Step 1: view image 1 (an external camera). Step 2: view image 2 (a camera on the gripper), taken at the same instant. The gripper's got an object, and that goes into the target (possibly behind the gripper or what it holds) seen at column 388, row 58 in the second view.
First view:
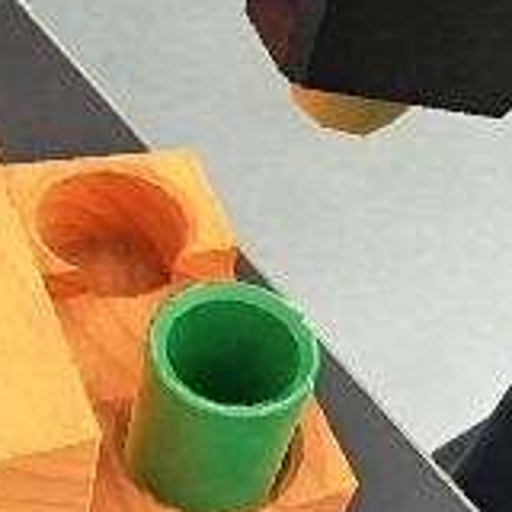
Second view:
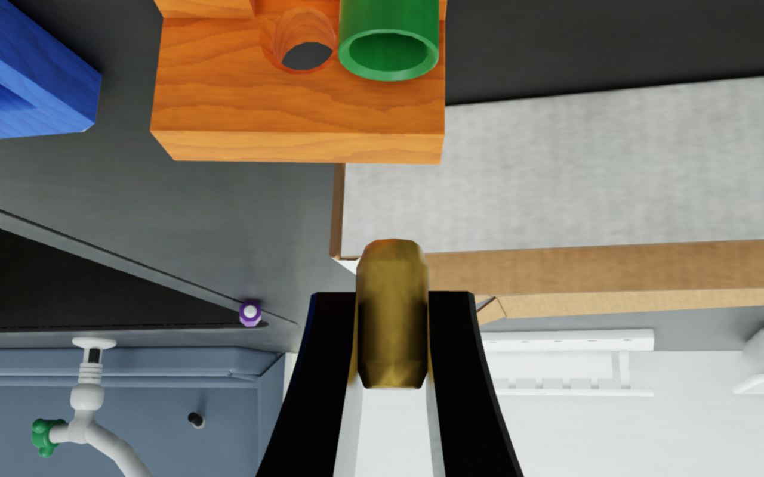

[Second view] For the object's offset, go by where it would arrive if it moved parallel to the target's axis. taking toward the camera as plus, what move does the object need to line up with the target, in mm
-2.1 mm
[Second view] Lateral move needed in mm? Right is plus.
-1.7 mm
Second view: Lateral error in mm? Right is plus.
1.7 mm
